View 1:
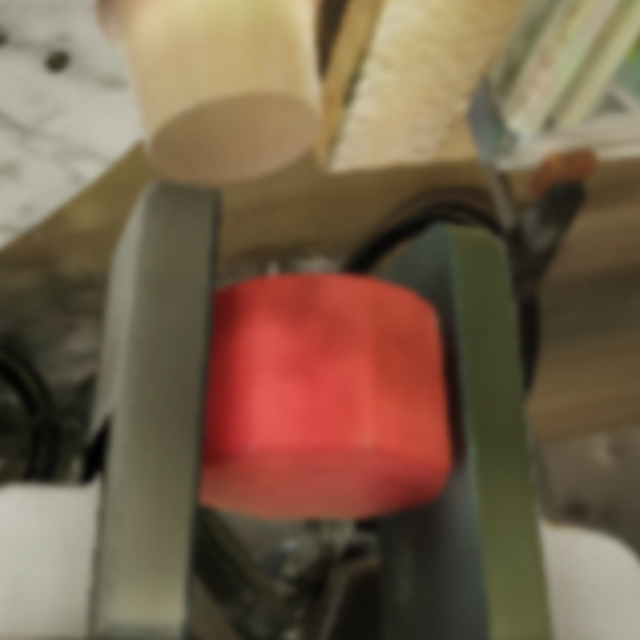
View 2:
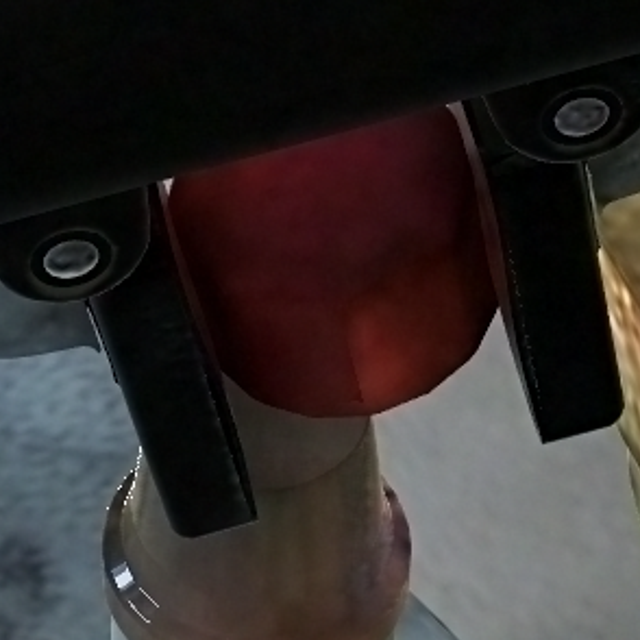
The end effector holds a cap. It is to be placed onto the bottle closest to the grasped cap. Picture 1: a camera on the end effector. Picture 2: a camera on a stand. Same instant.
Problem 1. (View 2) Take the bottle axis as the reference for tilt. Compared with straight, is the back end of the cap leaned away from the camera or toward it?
Toward the camera
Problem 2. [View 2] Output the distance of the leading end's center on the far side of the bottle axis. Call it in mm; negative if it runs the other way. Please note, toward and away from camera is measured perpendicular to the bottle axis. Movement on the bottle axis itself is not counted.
-3
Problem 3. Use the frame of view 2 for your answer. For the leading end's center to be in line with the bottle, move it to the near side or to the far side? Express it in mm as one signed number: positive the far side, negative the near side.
3
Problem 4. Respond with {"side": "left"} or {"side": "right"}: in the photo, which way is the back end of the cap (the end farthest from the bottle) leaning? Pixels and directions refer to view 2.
{"side": "left"}
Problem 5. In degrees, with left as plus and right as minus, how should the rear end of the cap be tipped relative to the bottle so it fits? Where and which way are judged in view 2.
-11°
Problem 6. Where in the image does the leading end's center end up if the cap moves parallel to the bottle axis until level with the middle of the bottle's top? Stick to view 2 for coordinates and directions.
x=341, y=435
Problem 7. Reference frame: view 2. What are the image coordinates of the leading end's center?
x=349, y=291
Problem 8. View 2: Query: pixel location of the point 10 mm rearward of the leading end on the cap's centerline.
x=329, y=214
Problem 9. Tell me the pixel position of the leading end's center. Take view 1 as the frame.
x=310, y=325
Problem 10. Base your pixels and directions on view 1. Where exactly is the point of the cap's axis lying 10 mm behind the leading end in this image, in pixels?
x=312, y=433
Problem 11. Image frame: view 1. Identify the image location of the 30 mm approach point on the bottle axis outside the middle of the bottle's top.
x=293, y=448
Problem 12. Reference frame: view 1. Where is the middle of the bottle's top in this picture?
x=236, y=141
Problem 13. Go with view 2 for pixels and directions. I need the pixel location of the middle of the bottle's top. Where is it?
x=260, y=403
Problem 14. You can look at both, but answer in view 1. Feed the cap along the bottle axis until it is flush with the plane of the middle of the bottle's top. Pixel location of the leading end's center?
x=276, y=161
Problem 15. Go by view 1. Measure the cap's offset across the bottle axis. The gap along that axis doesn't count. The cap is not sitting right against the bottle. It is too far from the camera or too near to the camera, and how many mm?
Too far from the camera, by 6 mm.
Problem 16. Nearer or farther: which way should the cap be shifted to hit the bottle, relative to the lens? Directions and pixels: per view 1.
Nearer
